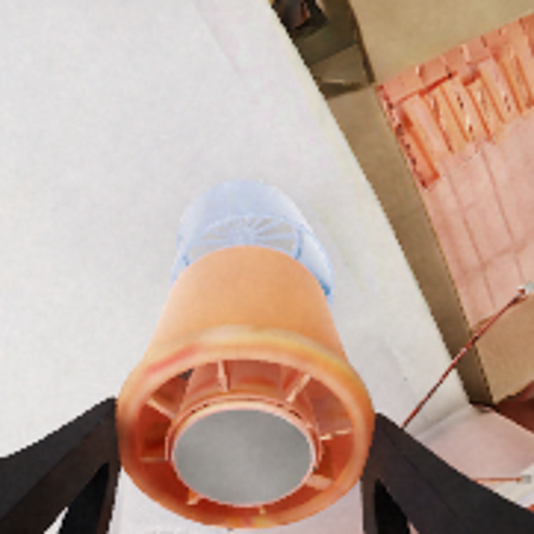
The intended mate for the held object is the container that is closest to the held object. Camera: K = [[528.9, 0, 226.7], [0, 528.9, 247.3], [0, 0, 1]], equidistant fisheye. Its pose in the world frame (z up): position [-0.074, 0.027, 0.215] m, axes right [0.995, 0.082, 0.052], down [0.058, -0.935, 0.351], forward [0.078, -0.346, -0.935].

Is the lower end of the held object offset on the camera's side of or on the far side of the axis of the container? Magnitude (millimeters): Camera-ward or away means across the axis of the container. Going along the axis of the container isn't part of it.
Camera's side, 1.1 mm
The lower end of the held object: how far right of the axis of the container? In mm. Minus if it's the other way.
-3.9
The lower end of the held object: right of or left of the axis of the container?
Left
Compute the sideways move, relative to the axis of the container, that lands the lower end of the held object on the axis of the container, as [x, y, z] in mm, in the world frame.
[4.0, 0.1, 0.0]
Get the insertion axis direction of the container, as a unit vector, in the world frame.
[0.00, 0.00, -1.00]
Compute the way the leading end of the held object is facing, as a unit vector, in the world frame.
[0.09, 0.03, -1.00]
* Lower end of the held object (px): (246, 320)
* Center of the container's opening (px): (253, 293)
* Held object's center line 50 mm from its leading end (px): (244, 432)
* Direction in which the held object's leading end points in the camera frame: [0.04, -0.38, 0.93]
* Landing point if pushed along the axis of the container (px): (241, 292)
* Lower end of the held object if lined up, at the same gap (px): (259, 321)
